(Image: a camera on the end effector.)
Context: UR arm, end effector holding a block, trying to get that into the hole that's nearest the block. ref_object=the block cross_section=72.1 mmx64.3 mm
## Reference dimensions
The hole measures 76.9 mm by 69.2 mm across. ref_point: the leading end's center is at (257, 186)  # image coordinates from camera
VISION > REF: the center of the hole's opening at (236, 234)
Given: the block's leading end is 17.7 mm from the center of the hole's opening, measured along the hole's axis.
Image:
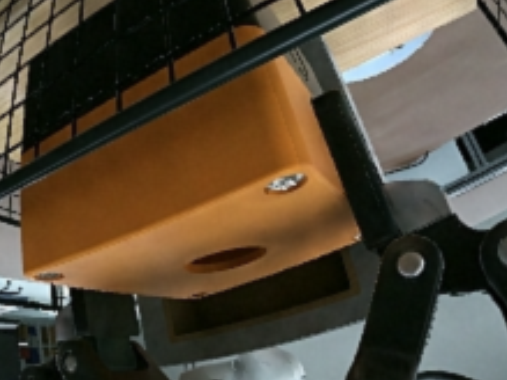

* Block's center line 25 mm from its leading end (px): (223, 166)
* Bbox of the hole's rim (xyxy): [150, 124, 352, 336]
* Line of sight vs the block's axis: 29°
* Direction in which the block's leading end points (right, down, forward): [0.45, 0.42, 0.79]
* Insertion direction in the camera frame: [0.44, 0.42, 0.79]
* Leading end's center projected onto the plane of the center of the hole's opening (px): (275, 197)
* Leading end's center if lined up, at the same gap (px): (214, 227)
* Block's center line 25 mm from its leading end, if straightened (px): (223, 167)
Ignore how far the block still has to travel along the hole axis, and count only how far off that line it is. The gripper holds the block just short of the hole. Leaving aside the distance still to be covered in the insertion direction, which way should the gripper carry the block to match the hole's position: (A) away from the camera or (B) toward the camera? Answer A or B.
A
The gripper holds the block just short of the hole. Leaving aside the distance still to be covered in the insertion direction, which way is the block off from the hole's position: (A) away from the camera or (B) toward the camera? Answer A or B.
B
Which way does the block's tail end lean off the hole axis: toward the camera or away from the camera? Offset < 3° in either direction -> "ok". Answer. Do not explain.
ok
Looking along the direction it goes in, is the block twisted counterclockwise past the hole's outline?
Yes.
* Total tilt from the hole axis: 0°
